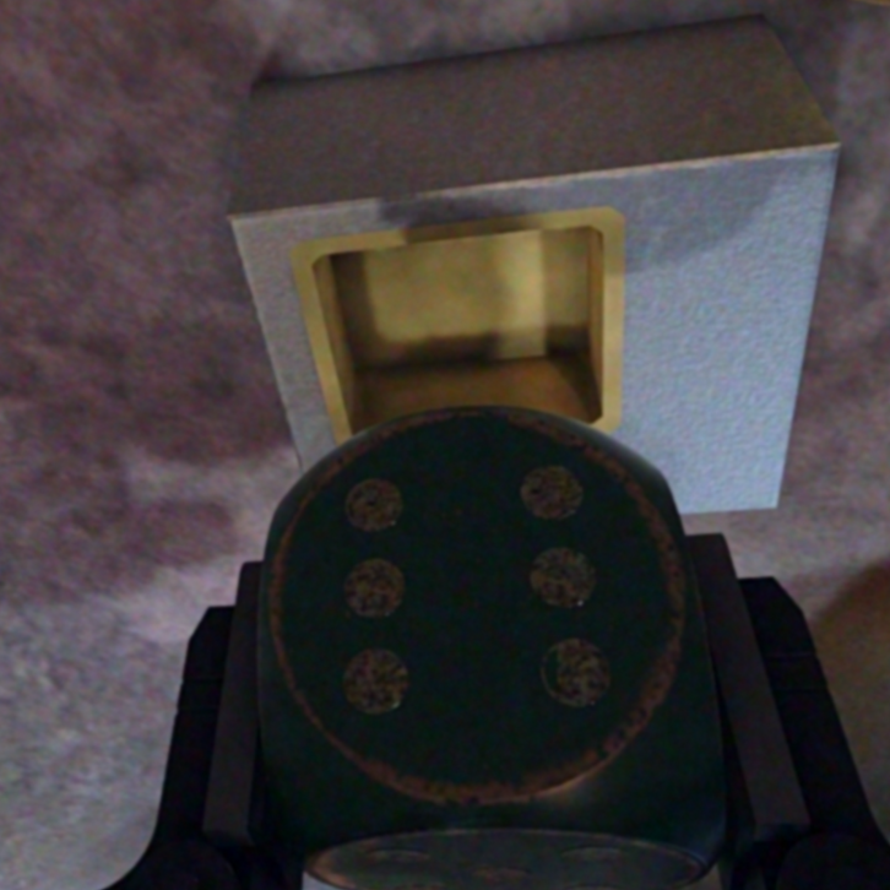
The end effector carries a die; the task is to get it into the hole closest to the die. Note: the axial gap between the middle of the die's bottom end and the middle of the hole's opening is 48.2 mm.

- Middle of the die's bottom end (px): (471, 491)
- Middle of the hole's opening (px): (465, 345)
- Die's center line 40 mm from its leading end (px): (494, 786)
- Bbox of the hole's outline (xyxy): [308, 222, 604, 444]
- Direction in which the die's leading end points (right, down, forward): [0.03, -0.78, 0.62]
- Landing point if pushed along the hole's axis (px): (454, 277)
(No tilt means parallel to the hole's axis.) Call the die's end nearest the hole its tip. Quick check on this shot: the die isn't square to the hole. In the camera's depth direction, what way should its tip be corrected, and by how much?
Away from the camera, 10°
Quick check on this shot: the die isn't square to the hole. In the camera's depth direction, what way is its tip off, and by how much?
Toward the camera, 10°
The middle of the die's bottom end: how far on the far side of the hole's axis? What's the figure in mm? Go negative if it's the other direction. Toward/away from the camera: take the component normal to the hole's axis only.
-17
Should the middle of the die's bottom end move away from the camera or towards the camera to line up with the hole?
Away
